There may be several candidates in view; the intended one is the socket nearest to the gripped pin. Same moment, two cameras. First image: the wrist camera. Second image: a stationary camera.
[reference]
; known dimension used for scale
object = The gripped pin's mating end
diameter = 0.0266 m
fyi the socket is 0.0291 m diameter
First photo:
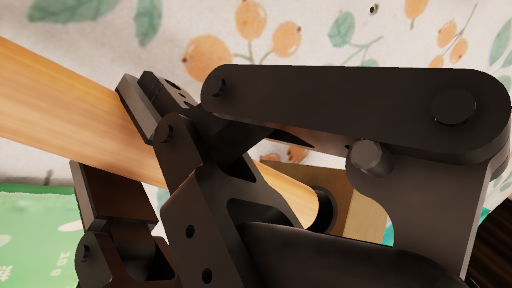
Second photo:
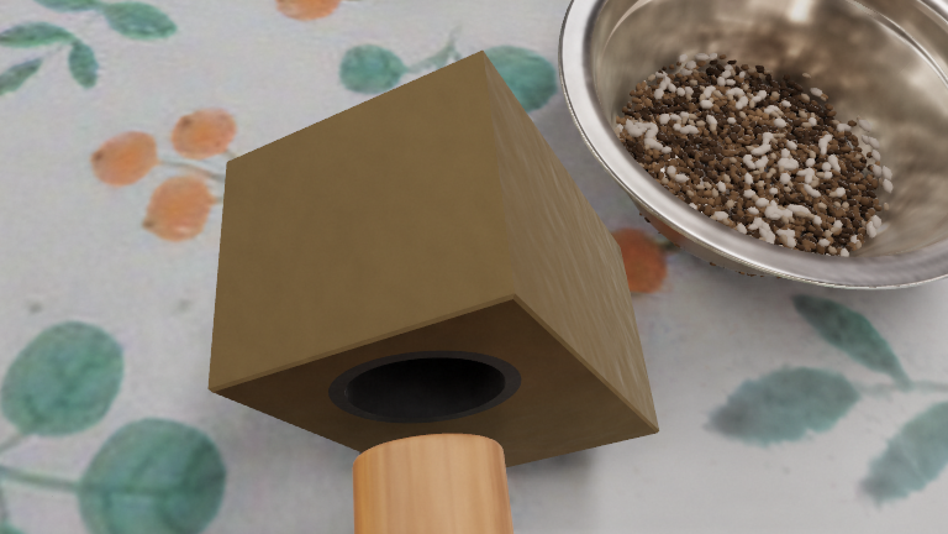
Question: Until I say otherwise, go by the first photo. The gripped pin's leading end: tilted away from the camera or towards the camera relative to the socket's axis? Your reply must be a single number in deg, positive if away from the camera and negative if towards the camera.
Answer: -2.4

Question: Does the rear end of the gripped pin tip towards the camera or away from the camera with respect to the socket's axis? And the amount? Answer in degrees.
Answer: 2.4 degrees away

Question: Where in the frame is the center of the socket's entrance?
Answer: (311, 213)

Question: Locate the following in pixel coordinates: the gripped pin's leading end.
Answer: (300, 208)

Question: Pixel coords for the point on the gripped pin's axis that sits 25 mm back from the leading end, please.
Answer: (271, 196)

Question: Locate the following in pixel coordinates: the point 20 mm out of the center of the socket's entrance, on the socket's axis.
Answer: (291, 205)

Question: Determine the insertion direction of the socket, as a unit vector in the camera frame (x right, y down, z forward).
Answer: [0.66, 0.37, 0.65]

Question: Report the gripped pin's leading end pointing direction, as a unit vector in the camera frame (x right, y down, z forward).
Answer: [0.69, 0.37, 0.62]

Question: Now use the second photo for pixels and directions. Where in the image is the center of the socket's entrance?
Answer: (426, 390)

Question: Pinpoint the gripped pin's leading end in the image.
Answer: (428, 454)

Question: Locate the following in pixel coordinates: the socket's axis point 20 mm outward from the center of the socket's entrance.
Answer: (433, 501)

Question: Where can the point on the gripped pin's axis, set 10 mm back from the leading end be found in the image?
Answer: (433, 512)

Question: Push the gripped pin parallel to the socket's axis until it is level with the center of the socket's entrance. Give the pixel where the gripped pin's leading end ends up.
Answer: (424, 391)

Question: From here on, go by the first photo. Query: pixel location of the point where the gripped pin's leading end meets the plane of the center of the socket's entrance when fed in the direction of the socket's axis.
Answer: (311, 212)
